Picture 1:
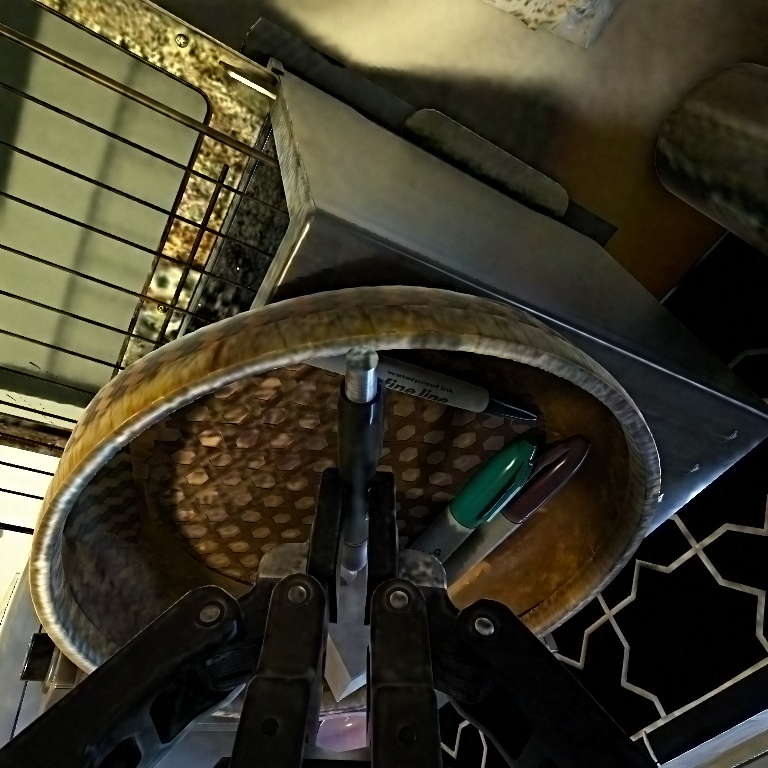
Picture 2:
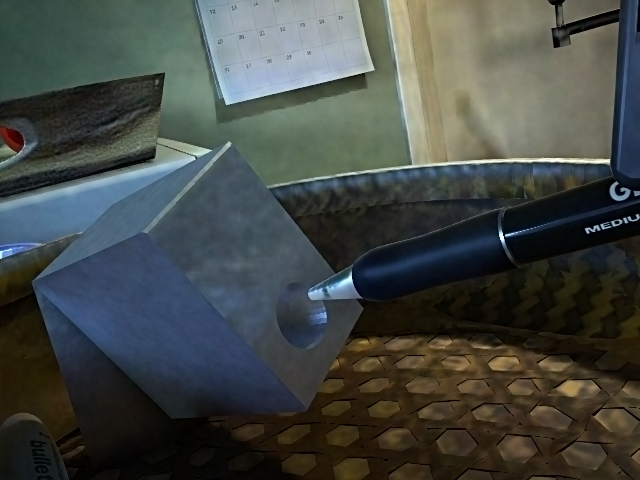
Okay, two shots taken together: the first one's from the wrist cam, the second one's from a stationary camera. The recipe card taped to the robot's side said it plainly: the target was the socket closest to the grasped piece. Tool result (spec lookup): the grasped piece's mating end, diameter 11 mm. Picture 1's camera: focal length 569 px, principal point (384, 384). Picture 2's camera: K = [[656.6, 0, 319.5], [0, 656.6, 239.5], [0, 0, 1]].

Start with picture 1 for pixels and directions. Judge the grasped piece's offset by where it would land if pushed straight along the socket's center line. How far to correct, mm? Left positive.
5.8 mm

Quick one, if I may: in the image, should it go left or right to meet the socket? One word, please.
left

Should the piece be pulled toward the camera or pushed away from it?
pushed

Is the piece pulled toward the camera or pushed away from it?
pulled

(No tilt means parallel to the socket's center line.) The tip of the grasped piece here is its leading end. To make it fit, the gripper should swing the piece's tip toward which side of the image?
Left

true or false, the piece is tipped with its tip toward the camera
false
